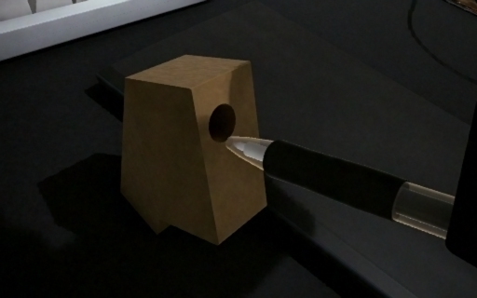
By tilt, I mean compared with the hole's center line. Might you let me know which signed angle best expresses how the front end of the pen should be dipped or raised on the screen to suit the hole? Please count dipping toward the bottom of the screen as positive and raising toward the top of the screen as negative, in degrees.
+4°

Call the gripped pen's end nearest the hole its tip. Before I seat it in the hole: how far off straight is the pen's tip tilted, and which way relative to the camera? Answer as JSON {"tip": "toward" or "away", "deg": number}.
{"tip": "toward", "deg": 2}

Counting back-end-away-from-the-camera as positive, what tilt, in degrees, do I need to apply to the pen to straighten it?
-2 degrees

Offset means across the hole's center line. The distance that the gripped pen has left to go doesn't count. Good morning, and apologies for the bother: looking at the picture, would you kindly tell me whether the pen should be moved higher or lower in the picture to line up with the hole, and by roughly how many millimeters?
Higher, by 5.4 mm

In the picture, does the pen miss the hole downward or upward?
It misses downward in the picture.

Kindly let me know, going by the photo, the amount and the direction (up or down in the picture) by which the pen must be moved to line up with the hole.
Up, 5.4 mm

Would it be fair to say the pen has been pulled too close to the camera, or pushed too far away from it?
pulled

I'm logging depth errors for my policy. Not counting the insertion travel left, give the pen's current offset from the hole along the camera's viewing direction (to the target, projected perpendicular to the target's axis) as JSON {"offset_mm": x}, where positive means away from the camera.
{"offset_mm": -1.8}

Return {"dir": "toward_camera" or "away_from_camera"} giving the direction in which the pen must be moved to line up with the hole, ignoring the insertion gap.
{"dir": "away_from_camera"}
